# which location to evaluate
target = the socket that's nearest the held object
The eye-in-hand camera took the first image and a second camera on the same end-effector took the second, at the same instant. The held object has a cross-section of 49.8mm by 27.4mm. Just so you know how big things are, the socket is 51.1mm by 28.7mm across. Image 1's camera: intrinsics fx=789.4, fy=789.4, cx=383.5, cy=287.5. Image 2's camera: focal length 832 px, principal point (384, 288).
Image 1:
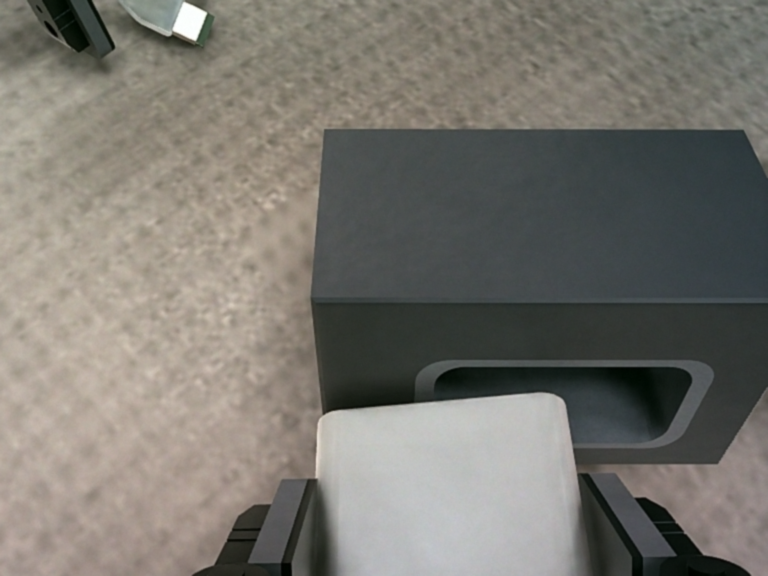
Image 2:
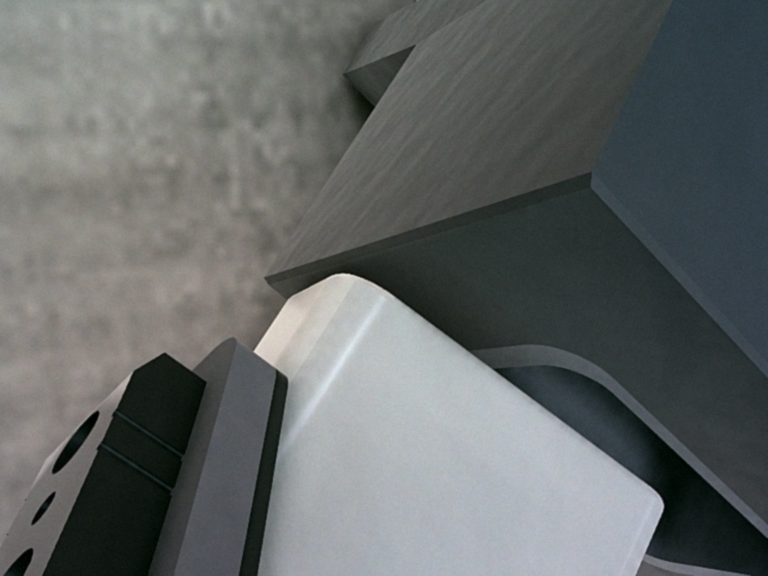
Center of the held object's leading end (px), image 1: (443, 429)
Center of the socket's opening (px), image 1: (555, 407)
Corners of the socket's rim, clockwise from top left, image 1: (435, 366), (700, 366), (661, 443), (429, 443)
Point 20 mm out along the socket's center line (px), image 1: (571, 497)
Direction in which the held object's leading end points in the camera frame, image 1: [-0.01, -0.81, 0.58]
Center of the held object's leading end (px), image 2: (471, 397)
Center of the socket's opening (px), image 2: (616, 478)
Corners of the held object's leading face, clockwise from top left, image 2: (281, 298), (352, 261), (686, 510), (554, 493)
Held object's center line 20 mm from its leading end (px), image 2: (392, 541)
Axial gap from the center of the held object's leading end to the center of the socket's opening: 2.4 mm
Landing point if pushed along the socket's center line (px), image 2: (478, 381)
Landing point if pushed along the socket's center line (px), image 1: (443, 420)
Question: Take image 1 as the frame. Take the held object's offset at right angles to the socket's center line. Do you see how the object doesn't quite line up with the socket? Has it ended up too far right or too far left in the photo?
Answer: It's ended up too far left.
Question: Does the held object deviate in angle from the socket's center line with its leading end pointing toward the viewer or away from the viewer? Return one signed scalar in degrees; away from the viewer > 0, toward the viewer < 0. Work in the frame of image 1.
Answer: -5.9
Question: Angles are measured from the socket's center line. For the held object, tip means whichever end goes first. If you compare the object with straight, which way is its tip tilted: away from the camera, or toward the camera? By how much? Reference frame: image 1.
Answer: Toward the camera, 5.9 degrees
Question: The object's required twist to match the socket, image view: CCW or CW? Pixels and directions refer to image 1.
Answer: CW
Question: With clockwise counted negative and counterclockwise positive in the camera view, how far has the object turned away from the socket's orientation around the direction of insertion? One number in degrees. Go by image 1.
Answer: +9.8°
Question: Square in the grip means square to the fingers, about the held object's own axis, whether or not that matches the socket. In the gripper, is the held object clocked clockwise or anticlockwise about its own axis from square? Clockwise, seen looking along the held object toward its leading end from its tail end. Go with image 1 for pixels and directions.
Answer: Anticlockwise
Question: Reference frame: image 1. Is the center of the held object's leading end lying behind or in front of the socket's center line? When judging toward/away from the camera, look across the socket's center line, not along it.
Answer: Behind
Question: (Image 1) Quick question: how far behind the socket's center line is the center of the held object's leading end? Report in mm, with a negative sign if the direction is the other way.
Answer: 0.8
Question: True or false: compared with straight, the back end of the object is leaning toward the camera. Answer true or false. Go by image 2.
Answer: false
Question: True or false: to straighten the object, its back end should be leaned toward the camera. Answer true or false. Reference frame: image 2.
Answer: true
